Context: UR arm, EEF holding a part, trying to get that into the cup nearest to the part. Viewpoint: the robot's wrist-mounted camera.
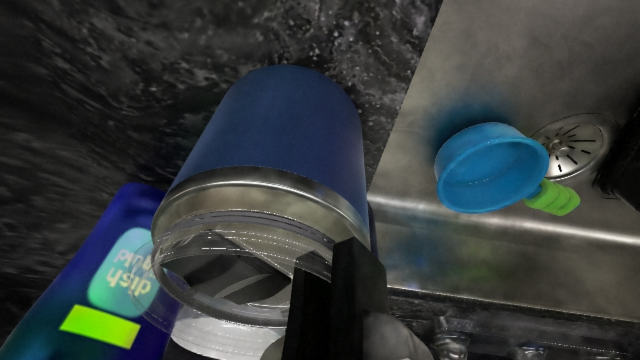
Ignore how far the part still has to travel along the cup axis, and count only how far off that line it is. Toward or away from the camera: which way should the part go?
Toward the camera
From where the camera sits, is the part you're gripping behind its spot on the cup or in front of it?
Behind
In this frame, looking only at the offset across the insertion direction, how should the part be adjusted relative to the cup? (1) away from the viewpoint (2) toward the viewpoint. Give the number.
2
